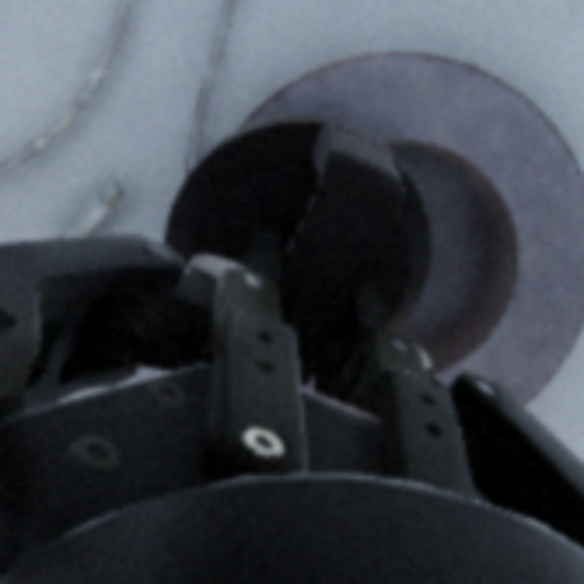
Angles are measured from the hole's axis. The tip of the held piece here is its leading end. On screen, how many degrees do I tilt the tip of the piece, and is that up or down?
11°, down
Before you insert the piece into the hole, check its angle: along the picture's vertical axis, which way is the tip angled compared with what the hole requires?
Up
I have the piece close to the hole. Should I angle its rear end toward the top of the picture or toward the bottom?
Top
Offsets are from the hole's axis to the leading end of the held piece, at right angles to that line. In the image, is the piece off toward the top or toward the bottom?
Top
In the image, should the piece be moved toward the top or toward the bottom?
Bottom
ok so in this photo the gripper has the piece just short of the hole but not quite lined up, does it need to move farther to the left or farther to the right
farther to the right
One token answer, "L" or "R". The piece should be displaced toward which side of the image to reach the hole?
R
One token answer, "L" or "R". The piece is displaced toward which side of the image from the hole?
L
